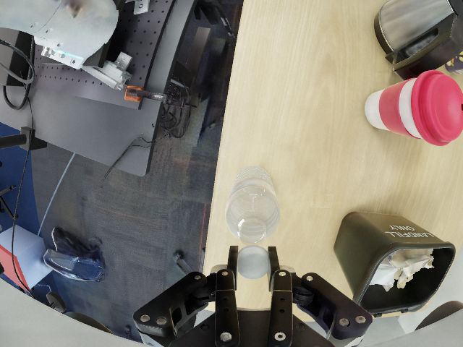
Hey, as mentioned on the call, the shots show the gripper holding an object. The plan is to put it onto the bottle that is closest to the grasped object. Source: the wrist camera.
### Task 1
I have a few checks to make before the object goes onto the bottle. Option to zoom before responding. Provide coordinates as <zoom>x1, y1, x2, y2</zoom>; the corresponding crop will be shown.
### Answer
<zoom>200, 180, 300, 280</zoom>
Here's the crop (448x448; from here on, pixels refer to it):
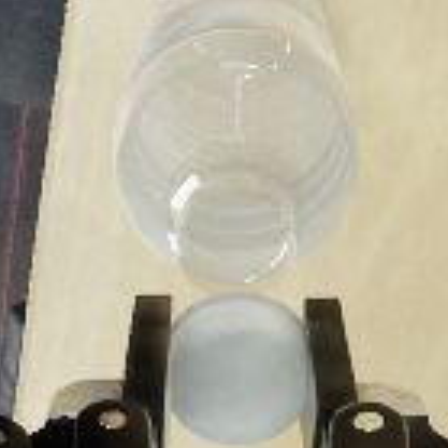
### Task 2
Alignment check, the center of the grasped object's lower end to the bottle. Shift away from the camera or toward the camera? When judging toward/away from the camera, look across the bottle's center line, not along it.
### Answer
Toward
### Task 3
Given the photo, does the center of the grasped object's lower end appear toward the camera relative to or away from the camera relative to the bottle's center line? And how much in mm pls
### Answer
Away, 11 mm
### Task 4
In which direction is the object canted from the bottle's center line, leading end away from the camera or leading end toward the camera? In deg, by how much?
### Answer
Away, 4 degrees
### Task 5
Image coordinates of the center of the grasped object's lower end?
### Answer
(237, 356)
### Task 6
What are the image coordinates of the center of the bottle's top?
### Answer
(235, 233)
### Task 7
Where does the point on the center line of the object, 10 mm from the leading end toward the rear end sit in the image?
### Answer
(238, 384)
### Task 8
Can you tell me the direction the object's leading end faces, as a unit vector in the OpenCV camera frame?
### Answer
[0.08, -0.16, 0.98]
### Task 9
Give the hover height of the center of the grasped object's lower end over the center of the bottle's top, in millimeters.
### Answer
31 mm
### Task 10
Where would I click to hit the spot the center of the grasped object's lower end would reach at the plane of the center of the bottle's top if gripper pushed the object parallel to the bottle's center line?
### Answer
(238, 276)
